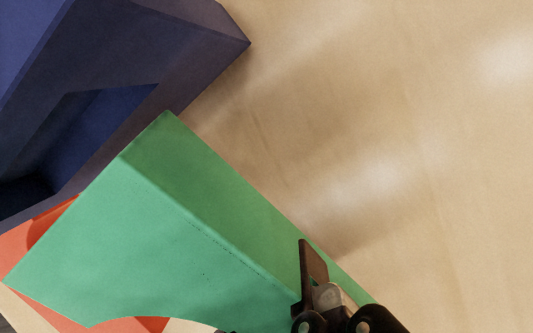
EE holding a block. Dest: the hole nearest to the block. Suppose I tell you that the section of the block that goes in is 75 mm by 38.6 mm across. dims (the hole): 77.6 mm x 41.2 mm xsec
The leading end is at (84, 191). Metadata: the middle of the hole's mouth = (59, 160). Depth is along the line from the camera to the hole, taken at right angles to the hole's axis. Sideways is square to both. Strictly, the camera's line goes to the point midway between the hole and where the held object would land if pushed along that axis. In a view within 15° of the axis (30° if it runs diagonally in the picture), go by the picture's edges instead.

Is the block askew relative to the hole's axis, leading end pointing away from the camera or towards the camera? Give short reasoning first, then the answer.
If it were straight, the block would be seen about 81° from end-on
It's seen about 89° from end-on
Its rear end leans 89 - 81 = 8° away from the camera, so its leading end points towards the camera
Answer: Towards

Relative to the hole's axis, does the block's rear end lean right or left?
Right

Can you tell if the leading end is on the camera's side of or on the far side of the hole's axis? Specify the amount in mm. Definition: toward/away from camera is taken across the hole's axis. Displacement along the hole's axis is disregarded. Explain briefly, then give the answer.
Leading end at (84, 191), hole at (59, 160)
Gap along the axis ≈ 13.0 mm
Pushed straight in, it lands at (57, 163)
Its miss has a component of 1.5 px away from the camera
Scale that way ≈ 0.85 px/mm
Offset = 1.5 / 0.85 = 1.8 mm
Answer: 1.8 mm to the far side
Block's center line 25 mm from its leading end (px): (142, 231)
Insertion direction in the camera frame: [-0.64, -0.76, -0.16]
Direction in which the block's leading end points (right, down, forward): [-0.67, -0.65, -0.35]
